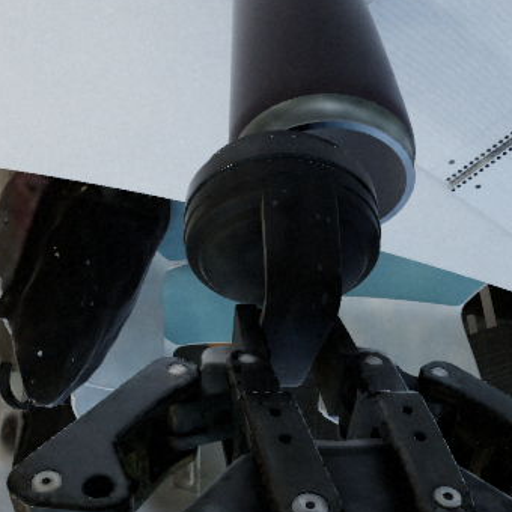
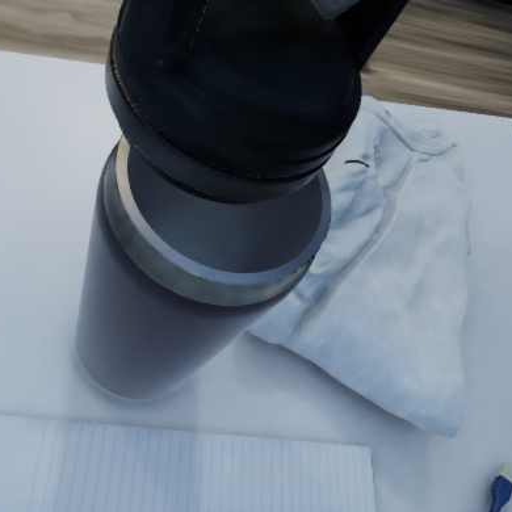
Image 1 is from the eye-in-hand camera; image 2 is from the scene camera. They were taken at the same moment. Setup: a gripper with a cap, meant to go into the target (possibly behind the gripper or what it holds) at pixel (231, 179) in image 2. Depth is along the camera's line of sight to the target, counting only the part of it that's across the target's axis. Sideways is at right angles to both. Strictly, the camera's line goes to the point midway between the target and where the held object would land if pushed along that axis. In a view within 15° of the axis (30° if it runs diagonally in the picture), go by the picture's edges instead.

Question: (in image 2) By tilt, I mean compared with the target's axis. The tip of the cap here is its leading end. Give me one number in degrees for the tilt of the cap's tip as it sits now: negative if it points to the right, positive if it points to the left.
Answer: +2°
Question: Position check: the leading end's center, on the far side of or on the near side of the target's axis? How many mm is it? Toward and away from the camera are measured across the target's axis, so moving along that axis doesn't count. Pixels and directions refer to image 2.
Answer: Far side, 15.2 mm
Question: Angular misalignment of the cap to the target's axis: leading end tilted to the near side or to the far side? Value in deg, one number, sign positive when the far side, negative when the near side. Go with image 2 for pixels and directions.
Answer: -3
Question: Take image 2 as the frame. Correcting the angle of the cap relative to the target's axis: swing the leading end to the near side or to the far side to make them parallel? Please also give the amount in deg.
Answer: Far side, 3°
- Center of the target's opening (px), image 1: (326, 188)
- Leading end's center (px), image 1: (280, 195)
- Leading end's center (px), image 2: (216, 117)
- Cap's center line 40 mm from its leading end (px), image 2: (265, 21)
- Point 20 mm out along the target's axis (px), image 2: (251, 144)
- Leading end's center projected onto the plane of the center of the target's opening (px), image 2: (210, 130)
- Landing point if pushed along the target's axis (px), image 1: (279, 182)
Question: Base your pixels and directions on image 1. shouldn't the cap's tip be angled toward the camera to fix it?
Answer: yes
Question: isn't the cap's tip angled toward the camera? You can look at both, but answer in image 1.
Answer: no
